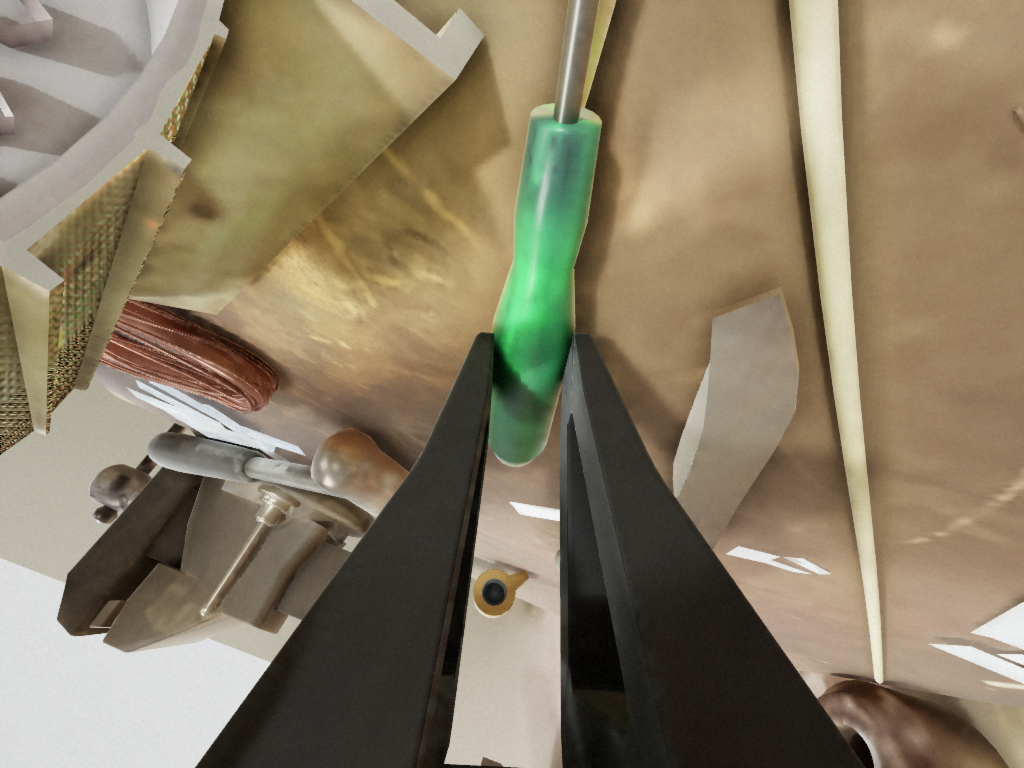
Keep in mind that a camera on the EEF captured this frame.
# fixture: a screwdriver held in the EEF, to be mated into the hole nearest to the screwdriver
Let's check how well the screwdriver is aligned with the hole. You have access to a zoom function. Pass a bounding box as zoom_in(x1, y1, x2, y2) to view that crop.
zoom_in(330, 210, 730, 610)
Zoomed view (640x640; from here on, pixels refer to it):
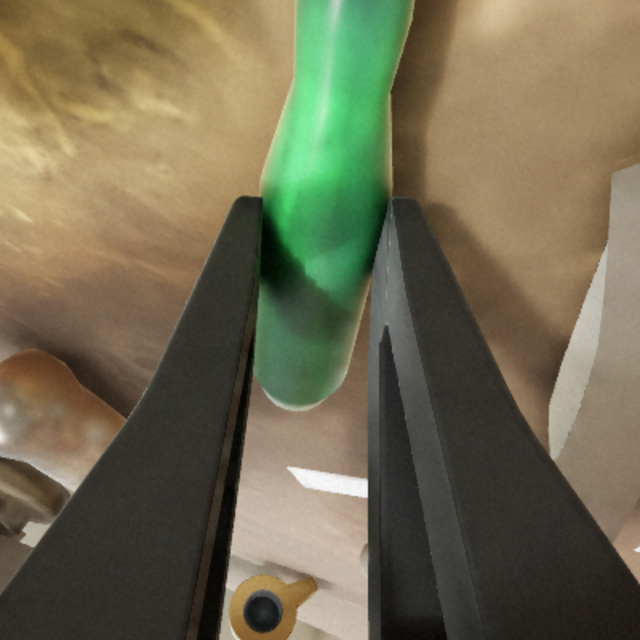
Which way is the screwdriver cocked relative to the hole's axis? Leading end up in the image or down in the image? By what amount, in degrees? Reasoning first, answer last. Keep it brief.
Leading end at (295, 382)
50 mm back along its center line: (324, 198)
If it were straight, that would be at (325, 218)
The difference has a component of 20.3 px up in the image
At about 6.25 px/mm, that's 20.3 / 6.25 = 3.2 mm
Its rear end leans asin(3.2 / 50) = 4° that way, so its leading end points down in the image
=> down, 4°
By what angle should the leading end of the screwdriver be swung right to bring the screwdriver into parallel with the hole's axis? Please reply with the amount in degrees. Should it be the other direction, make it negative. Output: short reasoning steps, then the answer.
Leading end at (295, 382)
50 mm back along its center line: (324, 198)
If it were straight, that would be at (325, 218)
The difference has a component of 0.2 px right
At about 7.89 px/mm, that's 0.2 / 7.89 = 0.0 mm
Its rear end leans asin(0.0 / 50) = 0° that way
=> 0
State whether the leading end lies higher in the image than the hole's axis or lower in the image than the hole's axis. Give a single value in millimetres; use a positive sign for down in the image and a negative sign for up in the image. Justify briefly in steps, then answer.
Leading end at (295, 382), hole at (263, 610)
Gap along the axis ≈ 256.6 mm
Pushed straight in, it lands at (257, 595)
Its miss has a component of 15.9 px up in the image
Scale that way ≈ 2.22 px/mm
Offset = 15.9 / 2.22 = 7.2 mm
=> -7.2
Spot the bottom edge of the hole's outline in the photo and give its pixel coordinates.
(262, 631)
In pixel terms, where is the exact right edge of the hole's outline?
(281, 611)
